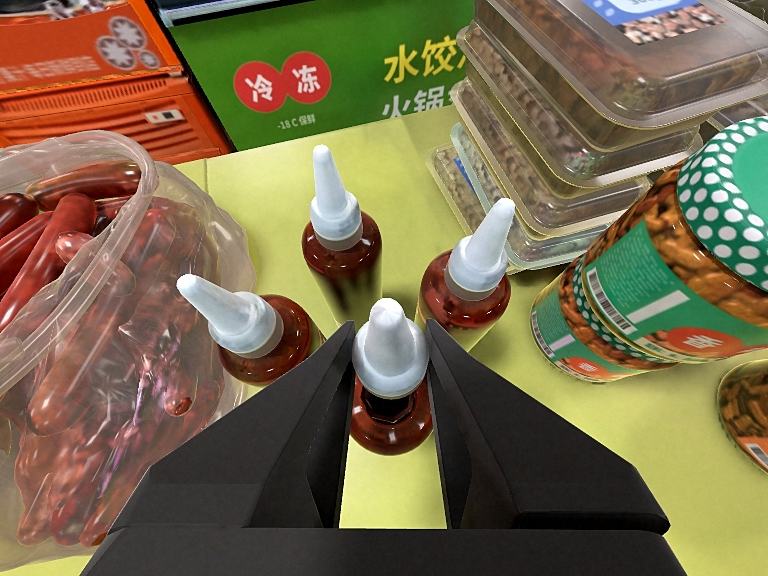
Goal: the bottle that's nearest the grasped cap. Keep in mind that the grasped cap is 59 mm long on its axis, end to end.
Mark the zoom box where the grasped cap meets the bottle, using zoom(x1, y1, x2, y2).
zoom(250, 260, 460, 470)
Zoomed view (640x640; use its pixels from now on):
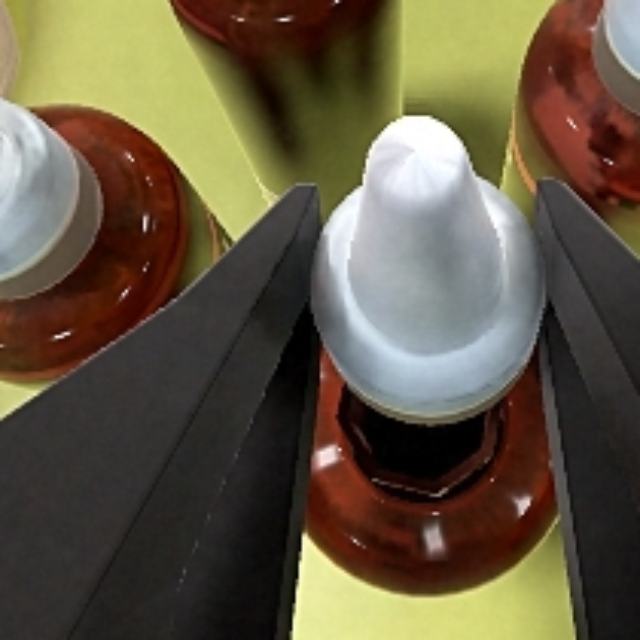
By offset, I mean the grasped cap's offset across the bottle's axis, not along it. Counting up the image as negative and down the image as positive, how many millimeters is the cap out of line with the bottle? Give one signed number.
-10.4 mm
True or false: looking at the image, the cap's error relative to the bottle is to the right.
True
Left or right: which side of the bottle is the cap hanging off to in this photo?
right
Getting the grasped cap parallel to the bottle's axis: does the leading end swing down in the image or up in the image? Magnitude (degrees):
up, 0.3°
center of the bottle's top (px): (420, 401)
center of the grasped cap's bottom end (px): (430, 313)
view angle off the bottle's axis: 6.3°
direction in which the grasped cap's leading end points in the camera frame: [0.03, 0.42, 0.91]
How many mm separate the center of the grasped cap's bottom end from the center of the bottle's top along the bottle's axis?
Hard to tell from nearly end-on: roughly 1 to 15 mm. A look from the side would settle it.
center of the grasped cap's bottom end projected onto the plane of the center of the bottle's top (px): (430, 321)
